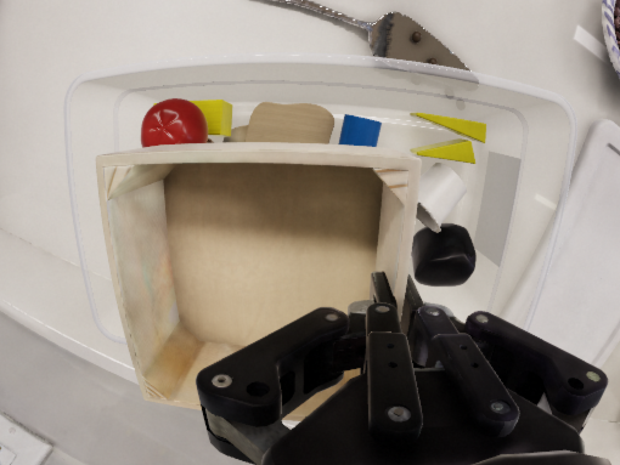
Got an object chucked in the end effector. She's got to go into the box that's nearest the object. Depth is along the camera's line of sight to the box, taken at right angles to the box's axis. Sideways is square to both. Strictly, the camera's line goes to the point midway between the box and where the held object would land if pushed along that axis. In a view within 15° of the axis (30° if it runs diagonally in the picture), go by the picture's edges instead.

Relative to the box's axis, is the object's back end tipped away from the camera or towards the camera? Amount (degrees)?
Towards, 1 degree
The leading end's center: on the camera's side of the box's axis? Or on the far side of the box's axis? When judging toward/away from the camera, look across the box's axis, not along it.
Far side
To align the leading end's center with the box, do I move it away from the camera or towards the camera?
Towards
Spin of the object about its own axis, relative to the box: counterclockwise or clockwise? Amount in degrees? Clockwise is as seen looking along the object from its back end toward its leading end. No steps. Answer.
Counterclockwise, 1 degree
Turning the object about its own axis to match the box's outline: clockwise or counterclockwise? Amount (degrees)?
Clockwise, 1 degree
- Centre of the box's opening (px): (301, 232)
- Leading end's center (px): (270, 257)
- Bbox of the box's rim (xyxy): [69, 84, 573, 370]
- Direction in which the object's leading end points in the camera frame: [0.04, -0.38, 0.92]
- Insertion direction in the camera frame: [0.07, -0.38, 0.92]
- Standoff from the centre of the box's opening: 5.9 mm
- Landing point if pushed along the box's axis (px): (272, 253)
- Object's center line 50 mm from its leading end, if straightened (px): (250, 297)
